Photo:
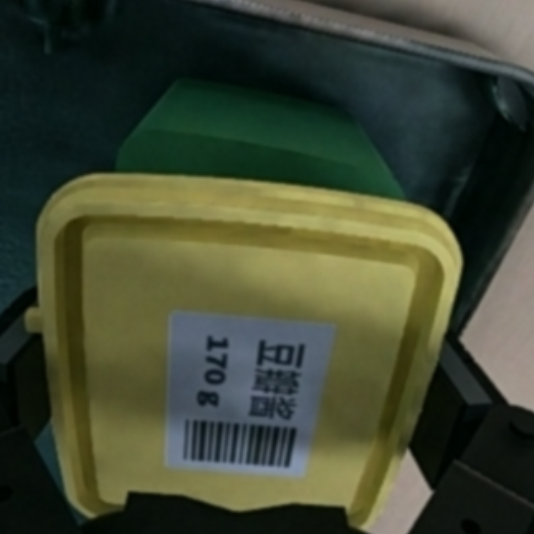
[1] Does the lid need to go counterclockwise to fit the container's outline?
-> No
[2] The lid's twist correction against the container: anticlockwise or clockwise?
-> The twist correction is clockwise.
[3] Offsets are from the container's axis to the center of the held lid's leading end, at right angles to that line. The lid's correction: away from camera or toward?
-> Away from the camera.
